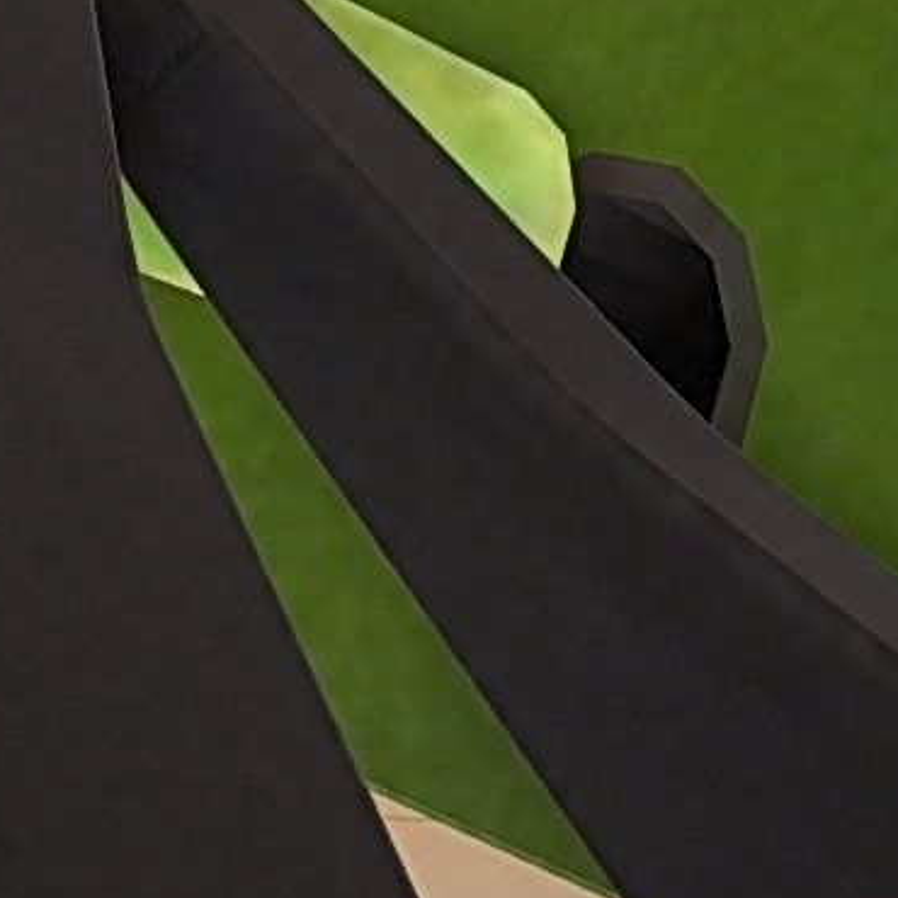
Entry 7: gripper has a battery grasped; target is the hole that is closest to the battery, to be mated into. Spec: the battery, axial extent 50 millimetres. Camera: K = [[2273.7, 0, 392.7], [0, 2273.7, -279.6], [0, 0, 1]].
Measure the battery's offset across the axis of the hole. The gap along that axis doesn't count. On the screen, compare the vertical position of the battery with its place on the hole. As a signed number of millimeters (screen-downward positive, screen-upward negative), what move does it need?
+3 mm

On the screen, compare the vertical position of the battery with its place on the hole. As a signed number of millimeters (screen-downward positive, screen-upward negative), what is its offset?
-3 mm

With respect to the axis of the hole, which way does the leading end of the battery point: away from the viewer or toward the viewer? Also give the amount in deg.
toward, 5 degrees

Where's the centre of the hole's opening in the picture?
(579, 357)

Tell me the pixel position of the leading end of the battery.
(471, 233)

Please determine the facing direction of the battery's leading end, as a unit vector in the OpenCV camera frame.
[0.67, 0.42, 0.60]

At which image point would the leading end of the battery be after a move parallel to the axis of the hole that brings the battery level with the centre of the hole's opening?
(603, 296)
